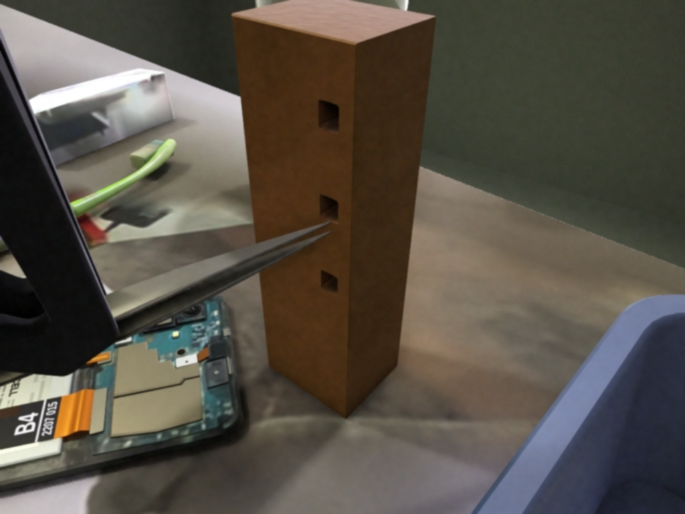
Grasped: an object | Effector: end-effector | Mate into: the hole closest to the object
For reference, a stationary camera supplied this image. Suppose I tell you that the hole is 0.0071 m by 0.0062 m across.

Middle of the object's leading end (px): (330, 227)
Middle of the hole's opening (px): (328, 209)
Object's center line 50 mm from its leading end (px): (140, 306)
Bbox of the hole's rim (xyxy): [319, 193, 338, 225]
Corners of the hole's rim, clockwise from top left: (319, 193), (338, 201), (338, 225), (319, 216)
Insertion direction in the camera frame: [0.63, -0.46, 0.63]
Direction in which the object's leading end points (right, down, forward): [0.87, -0.38, 0.32]
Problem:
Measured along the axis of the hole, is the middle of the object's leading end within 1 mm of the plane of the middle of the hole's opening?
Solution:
Yes
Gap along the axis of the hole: 1 mm
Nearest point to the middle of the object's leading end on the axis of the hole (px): (327, 210)
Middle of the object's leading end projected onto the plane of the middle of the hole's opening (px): (332, 226)
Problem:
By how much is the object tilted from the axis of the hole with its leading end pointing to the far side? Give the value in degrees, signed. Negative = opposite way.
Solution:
-21
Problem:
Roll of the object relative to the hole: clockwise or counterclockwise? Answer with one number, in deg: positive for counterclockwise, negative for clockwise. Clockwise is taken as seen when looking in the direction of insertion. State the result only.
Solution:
+1
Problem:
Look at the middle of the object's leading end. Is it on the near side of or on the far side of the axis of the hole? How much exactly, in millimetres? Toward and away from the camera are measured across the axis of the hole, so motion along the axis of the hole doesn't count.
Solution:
Far side, 3 mm
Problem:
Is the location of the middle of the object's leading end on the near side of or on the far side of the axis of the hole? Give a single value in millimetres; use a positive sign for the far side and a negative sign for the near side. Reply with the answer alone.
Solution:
+3
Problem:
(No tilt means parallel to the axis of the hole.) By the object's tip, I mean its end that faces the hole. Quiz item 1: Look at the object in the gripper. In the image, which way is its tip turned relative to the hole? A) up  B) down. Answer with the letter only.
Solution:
B
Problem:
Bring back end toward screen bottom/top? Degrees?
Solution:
Toward screen bottom, 10°
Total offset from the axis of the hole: 5 mm
